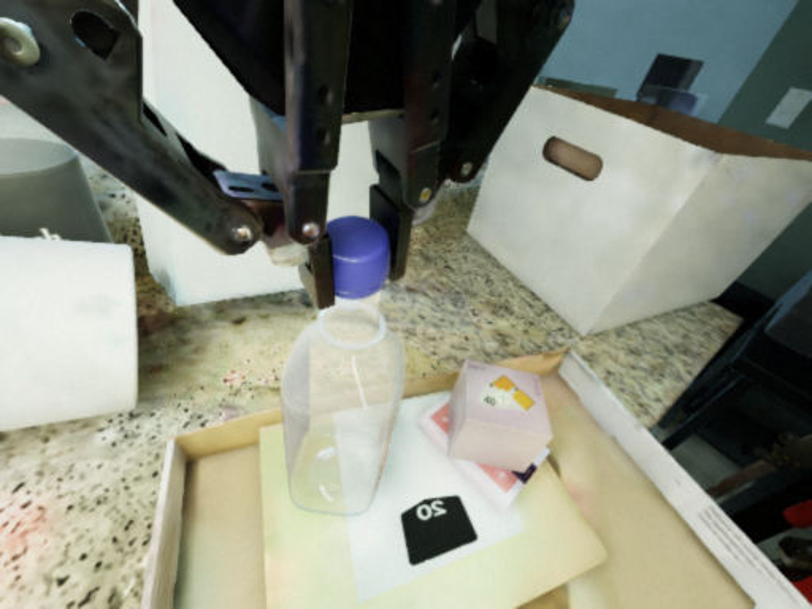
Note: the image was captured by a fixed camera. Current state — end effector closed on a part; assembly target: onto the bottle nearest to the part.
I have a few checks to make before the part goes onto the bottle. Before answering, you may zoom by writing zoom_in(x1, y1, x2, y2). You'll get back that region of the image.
zoom_in(270, 200, 430, 360)
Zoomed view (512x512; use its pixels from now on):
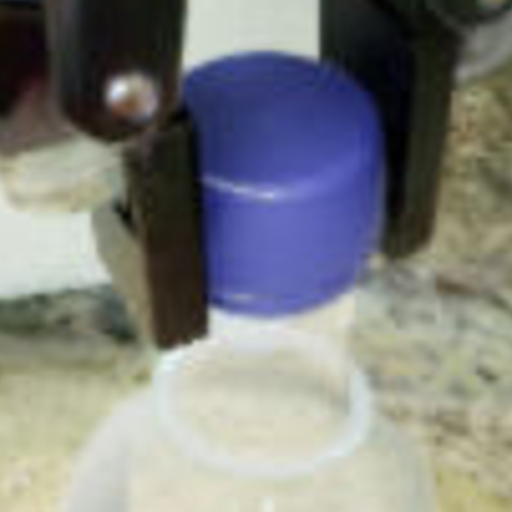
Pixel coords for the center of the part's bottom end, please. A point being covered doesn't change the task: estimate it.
x=269, y=242
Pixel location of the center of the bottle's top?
x=273, y=297
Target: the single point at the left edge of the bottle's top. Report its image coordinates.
x=189, y=289
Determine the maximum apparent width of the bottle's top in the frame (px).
167
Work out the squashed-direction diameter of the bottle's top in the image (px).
102
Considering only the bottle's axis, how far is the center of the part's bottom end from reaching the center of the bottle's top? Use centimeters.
0.84 cm
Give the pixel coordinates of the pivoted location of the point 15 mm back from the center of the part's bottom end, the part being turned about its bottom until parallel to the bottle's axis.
x=278, y=146
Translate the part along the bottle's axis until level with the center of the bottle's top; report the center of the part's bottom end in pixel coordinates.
x=265, y=291
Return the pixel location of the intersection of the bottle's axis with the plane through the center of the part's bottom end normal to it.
x=278, y=248
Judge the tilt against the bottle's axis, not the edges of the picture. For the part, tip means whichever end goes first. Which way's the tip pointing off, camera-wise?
Away from the camera.
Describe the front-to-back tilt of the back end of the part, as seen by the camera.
Leaning toward the camera
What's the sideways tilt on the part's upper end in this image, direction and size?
Left, 6°
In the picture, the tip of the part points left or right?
right
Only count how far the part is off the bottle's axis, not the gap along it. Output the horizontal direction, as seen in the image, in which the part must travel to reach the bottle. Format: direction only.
right
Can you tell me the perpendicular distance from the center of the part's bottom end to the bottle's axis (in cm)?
0.18
